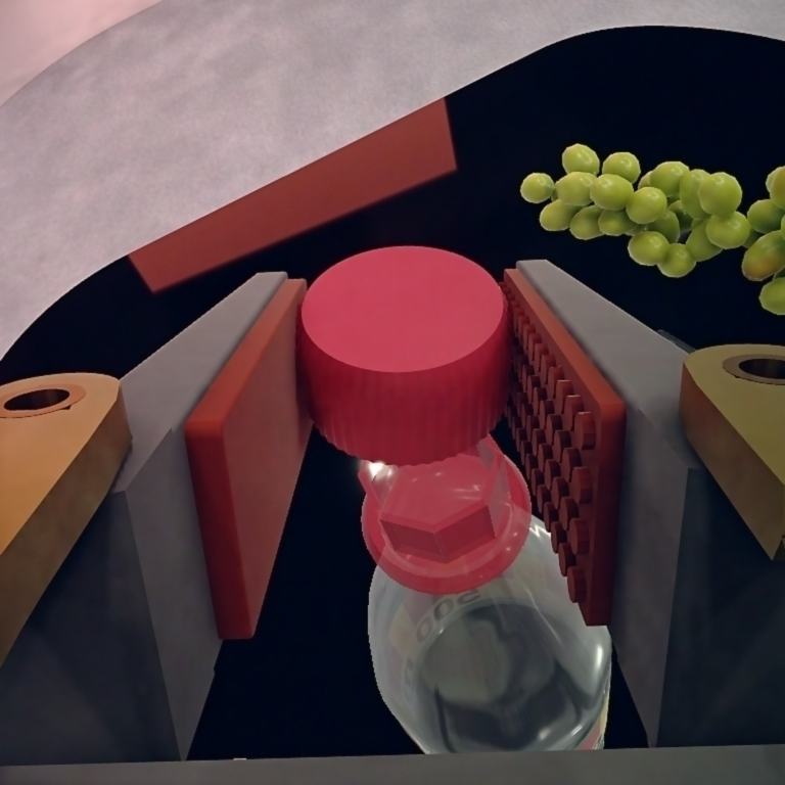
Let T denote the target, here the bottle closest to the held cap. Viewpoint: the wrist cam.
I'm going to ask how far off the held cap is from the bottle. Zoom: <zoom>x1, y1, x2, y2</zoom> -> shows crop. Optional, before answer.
<zoom>300, 300, 630, 630</zoom>
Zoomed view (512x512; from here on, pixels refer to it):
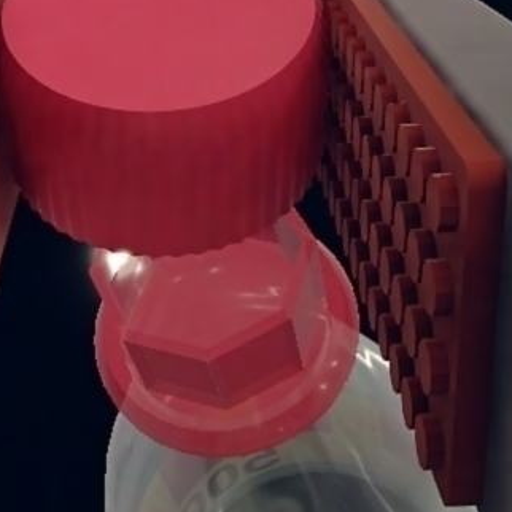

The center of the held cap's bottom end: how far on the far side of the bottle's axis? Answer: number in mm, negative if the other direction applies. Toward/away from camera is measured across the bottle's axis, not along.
2.3
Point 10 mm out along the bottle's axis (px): [183, 206]
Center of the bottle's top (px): [200, 256]
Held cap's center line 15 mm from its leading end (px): [158, 12]
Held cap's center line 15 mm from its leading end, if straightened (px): [130, 31]
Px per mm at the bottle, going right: 9.2
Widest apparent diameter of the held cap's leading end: 315 px
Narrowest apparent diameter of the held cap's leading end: 222 px
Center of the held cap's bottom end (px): [164, 135]
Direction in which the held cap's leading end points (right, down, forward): [0.05, 0.70, 0.71]

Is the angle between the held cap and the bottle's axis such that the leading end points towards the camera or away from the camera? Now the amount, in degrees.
Towards, 5.2 deg
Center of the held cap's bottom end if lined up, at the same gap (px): [165, 154]
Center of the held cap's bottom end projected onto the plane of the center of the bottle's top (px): [199, 238]
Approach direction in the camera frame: [0.21, 0.59, 0.78]
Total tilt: 11.9 deg
